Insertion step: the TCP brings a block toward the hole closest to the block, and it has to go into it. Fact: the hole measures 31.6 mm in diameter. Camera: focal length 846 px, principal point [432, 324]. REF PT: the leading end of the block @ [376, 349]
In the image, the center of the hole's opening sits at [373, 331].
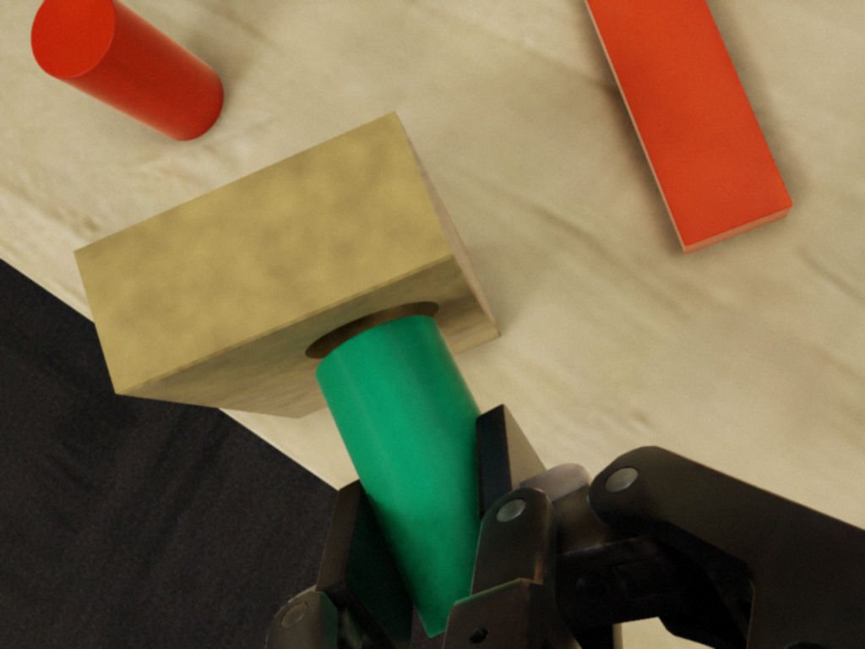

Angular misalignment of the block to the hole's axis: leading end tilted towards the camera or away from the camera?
away
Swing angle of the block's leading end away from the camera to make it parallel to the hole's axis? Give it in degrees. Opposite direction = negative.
-7
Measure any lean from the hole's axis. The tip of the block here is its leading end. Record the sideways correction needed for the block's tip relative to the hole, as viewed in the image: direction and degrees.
Right, 5°
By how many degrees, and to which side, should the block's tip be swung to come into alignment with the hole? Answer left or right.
5 degrees, right
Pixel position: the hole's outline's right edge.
[439, 306]
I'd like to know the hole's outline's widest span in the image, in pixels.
143 px
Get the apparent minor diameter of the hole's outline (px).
31 px
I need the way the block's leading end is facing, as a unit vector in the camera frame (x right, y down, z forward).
[-0.42, -0.85, 0.32]
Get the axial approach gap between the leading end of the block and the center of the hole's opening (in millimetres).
4.1 mm
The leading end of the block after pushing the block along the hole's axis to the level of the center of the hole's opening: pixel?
[369, 332]
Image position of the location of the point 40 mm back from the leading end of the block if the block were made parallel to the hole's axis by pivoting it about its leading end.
[439, 522]
